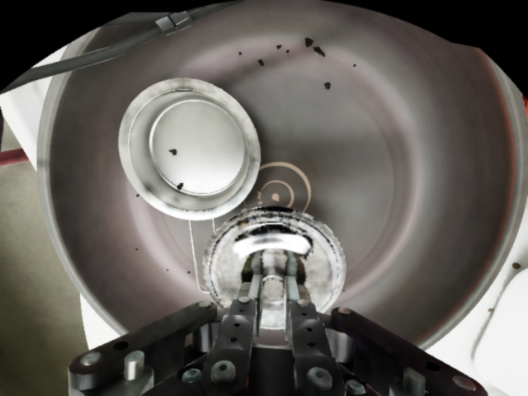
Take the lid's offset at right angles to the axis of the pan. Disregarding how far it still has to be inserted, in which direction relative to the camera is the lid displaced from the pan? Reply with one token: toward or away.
away

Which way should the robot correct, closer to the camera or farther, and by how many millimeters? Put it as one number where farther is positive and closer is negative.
-32.5 mm
